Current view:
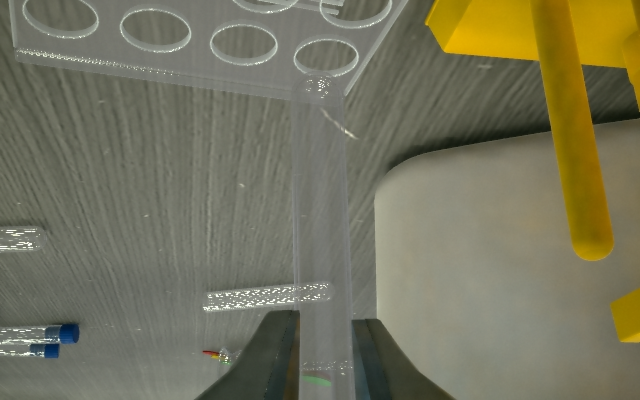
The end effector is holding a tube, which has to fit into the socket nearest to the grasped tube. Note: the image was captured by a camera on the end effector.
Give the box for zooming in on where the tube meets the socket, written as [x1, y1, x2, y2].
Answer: [170, 20, 420, 270]
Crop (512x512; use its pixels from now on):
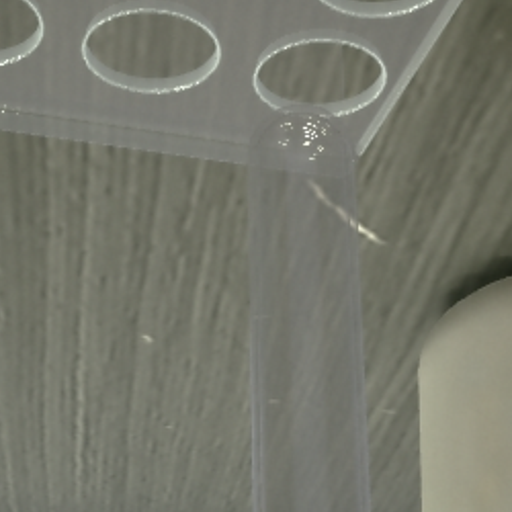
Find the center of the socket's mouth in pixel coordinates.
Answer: [320, 81]
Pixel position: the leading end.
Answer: [299, 108]
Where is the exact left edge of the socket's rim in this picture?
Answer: [256, 83]
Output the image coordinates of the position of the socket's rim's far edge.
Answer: [321, 116]
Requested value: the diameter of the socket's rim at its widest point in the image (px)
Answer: 125
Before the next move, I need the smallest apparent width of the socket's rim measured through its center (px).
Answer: 73
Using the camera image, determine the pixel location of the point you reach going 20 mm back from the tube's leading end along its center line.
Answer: [305, 286]
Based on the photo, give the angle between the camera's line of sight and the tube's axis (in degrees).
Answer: 66
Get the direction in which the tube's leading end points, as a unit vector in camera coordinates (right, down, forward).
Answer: [-0.03, -0.97, 0.24]
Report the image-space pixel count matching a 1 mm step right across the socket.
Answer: 9.2
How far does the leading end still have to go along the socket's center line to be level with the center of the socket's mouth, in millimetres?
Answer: 3.4 mm
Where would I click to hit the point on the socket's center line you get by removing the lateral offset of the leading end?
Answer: [321, 107]
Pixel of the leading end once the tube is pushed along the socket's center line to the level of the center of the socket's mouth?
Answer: [298, 82]
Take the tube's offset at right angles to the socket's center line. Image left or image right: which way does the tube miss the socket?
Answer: Image left
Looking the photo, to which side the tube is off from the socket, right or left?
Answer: Left
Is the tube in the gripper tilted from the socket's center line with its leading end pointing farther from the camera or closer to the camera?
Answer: closer
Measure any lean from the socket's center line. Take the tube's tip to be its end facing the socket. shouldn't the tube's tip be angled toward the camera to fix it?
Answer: no
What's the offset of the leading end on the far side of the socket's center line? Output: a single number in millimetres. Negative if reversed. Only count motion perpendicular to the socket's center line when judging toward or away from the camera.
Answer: +0.1
